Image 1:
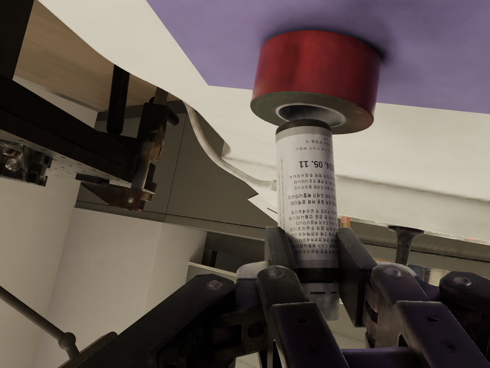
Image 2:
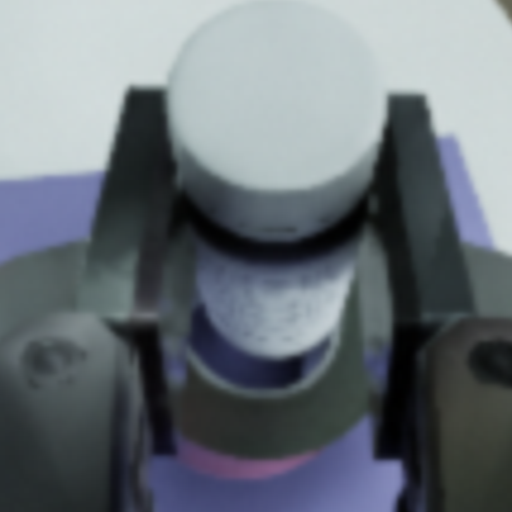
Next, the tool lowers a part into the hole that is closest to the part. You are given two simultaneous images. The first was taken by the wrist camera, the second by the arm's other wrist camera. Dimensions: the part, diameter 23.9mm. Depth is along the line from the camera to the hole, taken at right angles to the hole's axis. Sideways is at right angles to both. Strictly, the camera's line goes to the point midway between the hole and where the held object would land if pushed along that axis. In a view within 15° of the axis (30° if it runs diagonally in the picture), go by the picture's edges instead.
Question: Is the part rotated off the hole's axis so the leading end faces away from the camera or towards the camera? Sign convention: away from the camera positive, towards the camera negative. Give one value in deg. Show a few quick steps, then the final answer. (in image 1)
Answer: If it were straight, the part would be seen about 74° from end-on
It's seen about 69° from end-on
Its tail end leans 74 - 69 = 5° towards the camera, so its leading end points away from the camera
Final answer: 5
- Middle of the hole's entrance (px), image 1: (310, 116)
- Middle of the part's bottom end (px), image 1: (303, 128)
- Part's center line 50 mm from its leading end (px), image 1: (308, 246)
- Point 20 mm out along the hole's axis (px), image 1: (302, 162)
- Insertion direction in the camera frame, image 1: [0.18, -0.98, 0.13]
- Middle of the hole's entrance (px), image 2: (258, 316)
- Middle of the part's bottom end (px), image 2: (274, 294)
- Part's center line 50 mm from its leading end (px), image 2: (275, 194)
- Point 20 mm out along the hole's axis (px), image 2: (280, 275)
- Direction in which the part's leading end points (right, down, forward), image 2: [-0.05, 0.45, 0.89]
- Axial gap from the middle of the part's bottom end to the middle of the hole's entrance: 4.8 mm
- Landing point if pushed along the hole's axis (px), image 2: (269, 303)
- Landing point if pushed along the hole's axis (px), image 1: (304, 117)
